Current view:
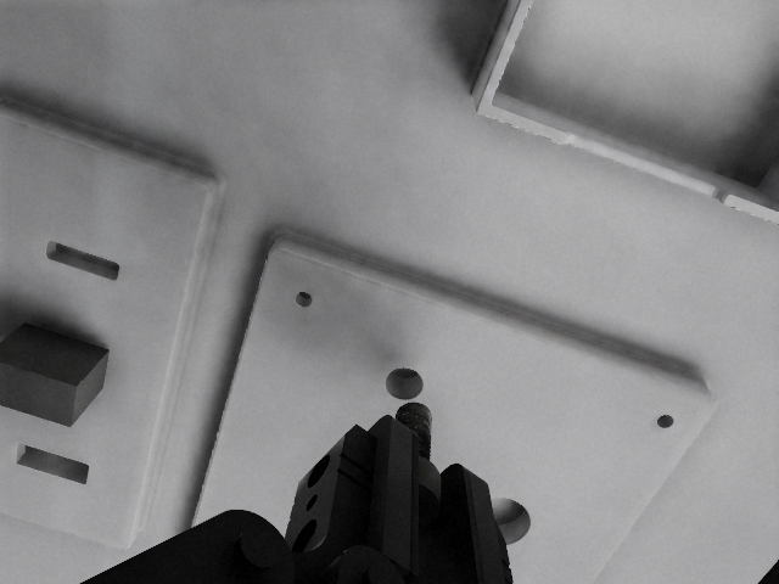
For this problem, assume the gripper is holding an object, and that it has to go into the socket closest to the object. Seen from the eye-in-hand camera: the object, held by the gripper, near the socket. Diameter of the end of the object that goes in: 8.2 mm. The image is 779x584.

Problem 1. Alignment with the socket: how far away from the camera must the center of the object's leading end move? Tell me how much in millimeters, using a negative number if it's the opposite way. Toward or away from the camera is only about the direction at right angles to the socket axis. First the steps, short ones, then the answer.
Leading end at (413, 416), socket at (404, 384)
Gap along the axis ≈ 10.2 mm
Pushed straight in, it lands at (415, 390)
Its miss has a component of 5.1 px away from the camera
Scale that way ≈ 3.46 px/mm
Offset = 5.1 / 3.46 = 1.5 mm
=> -1.5
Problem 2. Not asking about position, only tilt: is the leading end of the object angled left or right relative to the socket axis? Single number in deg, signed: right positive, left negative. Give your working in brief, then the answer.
Leading end at (413, 416)
10 mm back along its center line: (411, 444)
If it were straight, that would be at (411, 444)
The difference has a component of 0.2 px left
At about 4.7 px/mm, that's 0.2 / 4.7 = 0.0 mm
Its back end leans asin(0.0 / 10) = 0° that way
=> 0
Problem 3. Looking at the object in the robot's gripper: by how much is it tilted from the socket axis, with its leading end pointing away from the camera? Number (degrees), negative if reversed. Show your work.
Leading end at (413, 416)
10 mm back along its center line: (411, 444)
If it were straight, that would be at (411, 444)
The difference has a component of 0.1 px toward the camera
At about 3.73 px/mm, that's 0.1 / 3.73 = 0.0 mm
Its back end leans asin(0.0 / 10) = 0° that way
=> 0
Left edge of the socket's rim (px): (385, 382)
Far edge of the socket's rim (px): (402, 399)
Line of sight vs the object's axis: 37°
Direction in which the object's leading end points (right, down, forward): [0.08, -0.44, 0.90]
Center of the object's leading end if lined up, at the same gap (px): (401, 409)
